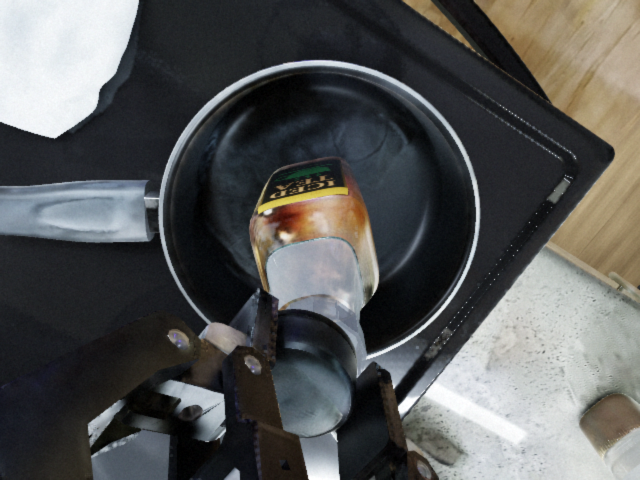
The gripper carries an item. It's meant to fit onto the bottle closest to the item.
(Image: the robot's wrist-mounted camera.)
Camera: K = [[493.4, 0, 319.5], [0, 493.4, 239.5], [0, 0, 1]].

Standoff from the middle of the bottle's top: 5.0 mm
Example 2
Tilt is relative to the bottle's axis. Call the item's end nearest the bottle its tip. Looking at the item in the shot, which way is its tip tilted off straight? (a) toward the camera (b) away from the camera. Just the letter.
a
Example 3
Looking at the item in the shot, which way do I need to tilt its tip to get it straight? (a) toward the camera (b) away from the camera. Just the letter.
b
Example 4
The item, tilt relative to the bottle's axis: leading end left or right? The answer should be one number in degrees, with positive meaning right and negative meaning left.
5
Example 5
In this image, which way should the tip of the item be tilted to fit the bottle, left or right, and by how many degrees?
Left, 5 degrees
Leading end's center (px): (301, 355)
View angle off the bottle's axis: 34°
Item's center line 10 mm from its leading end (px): (297, 376)
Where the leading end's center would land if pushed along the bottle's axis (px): (302, 347)
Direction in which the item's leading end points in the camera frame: [0.08, -0.44, 0.89]
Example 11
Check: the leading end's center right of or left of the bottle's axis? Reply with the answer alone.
Left
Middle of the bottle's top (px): (317, 359)
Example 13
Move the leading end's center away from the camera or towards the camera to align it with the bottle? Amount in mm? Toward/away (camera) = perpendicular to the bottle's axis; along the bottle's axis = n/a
4.5 mm away
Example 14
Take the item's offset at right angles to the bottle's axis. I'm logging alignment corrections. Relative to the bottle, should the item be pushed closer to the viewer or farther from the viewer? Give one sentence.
It should be pushed farther from the viewer.
